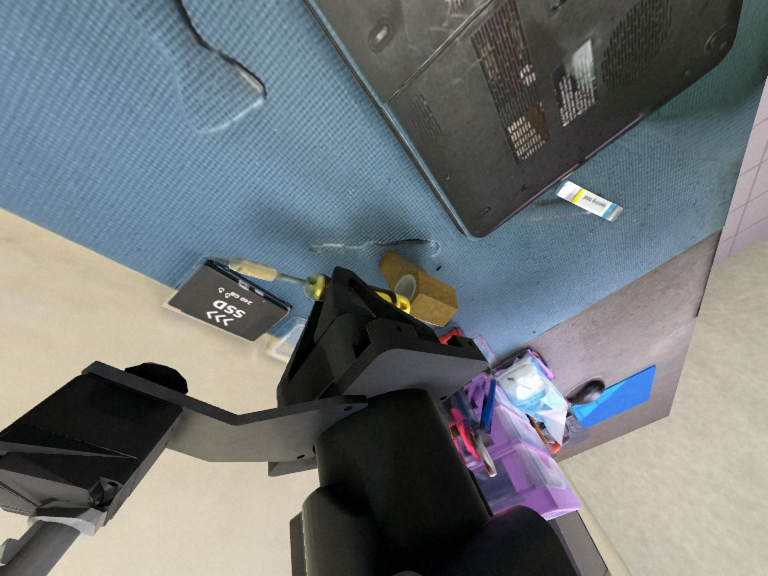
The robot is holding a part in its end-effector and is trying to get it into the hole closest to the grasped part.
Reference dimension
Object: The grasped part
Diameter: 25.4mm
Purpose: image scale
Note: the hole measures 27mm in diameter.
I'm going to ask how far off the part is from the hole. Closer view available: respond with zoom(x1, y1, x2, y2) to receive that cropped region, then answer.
zoom(340, 260, 450, 370)
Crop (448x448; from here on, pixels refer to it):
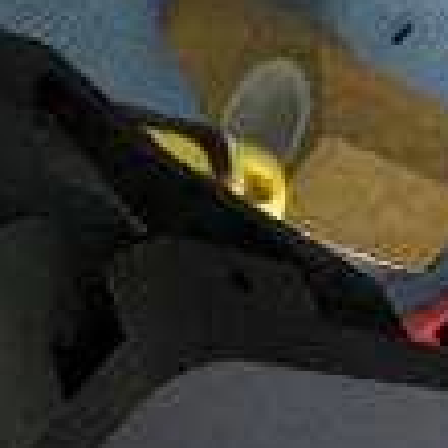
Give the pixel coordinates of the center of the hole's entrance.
(261, 125)
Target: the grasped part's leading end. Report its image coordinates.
(267, 202)
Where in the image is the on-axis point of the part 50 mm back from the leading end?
(68, 151)
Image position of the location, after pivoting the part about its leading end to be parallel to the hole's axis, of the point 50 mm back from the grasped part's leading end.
(63, 125)
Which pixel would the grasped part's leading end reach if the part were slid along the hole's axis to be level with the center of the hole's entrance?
(277, 205)
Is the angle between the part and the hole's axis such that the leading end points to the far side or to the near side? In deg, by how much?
far side, 6°
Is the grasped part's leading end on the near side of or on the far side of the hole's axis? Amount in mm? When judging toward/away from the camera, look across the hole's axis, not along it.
near side, 16.9 mm
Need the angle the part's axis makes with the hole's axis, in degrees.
8°
